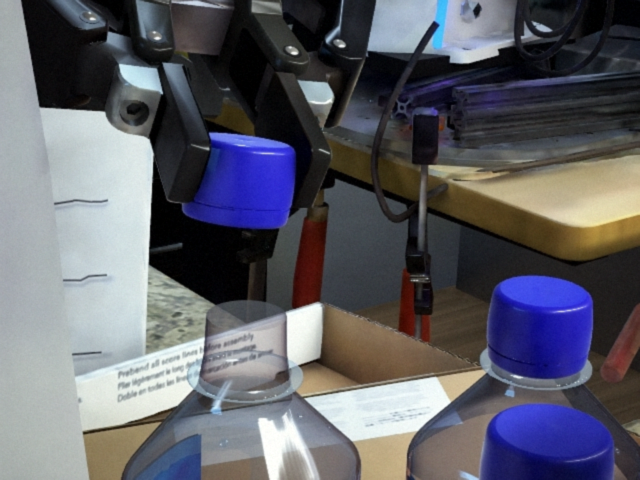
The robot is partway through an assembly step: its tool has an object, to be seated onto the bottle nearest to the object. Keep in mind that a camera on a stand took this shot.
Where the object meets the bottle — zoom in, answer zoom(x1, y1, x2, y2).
zoom(50, 90, 320, 360)
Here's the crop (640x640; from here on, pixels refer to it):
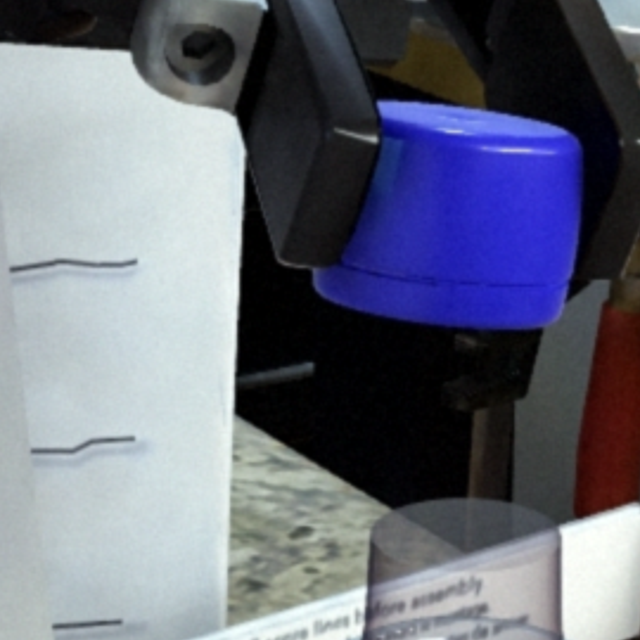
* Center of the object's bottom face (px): [436, 304]
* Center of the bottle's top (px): [466, 533]
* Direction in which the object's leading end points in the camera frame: [-0.13, 0.98, 0.17]
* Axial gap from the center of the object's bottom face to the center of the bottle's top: 28.0 mm
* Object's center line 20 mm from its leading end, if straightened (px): [440, 138]
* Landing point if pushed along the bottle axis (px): [432, 526]
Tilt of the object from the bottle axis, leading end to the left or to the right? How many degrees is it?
Left, 6 deg
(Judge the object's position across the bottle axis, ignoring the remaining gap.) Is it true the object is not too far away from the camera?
No
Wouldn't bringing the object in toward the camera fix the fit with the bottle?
Yes
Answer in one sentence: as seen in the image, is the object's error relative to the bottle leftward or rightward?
Its error is leftward.
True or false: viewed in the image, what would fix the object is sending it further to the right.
True
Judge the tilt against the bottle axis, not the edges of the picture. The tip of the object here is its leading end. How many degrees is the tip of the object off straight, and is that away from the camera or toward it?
9°, toward the camera
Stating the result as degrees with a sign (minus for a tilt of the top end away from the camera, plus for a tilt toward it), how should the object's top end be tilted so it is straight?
+9°
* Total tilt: 11 deg
